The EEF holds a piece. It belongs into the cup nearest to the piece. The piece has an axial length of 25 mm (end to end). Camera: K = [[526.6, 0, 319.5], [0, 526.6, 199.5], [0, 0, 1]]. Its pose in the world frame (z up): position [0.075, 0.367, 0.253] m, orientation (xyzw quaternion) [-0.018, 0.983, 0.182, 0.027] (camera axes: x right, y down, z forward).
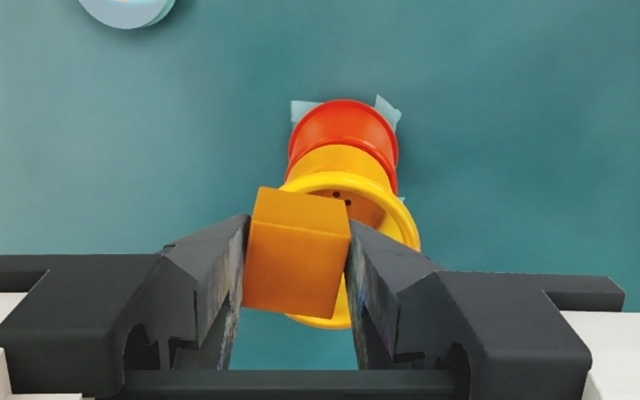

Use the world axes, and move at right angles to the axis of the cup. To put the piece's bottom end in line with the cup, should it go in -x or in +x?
-x
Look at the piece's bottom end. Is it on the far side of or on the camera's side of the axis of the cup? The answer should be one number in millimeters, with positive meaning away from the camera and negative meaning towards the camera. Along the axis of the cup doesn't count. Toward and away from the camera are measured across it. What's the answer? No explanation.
-17.9
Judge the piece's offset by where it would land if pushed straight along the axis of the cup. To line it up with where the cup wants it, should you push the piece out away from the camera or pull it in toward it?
Push out
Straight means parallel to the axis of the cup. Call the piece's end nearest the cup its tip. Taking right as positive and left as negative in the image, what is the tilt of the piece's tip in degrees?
-4.8°
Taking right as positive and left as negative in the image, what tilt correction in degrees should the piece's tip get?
4.8°
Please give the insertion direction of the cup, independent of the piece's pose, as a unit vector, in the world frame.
[0.00, 0.00, -1.00]
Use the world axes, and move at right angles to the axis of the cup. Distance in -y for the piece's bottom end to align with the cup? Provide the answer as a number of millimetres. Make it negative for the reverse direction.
-19.2
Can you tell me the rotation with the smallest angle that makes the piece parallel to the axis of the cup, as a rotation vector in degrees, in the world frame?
[0, 5, 0]
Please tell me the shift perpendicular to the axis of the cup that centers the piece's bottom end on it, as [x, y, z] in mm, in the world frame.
[-10.8, 19.2, 0.0]
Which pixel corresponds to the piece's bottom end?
(295, 231)
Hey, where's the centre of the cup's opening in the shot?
(332, 258)
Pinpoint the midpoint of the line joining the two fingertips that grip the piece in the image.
(296, 246)
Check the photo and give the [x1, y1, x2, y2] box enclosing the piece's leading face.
[247, 185, 345, 274]
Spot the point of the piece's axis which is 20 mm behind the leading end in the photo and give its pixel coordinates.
(293, 263)
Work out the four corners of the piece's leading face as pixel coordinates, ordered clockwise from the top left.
(259, 185), (345, 199), (328, 274), (247, 261)
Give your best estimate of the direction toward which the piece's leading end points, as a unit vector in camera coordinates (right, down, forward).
[-0.02, -0.36, 0.93]
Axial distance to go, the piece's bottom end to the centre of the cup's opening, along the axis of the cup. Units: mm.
21.4 mm
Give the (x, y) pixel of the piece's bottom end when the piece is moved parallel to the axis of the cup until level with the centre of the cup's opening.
(302, 204)
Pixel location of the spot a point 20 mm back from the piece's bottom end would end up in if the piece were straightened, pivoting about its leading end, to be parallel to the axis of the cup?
(287, 263)
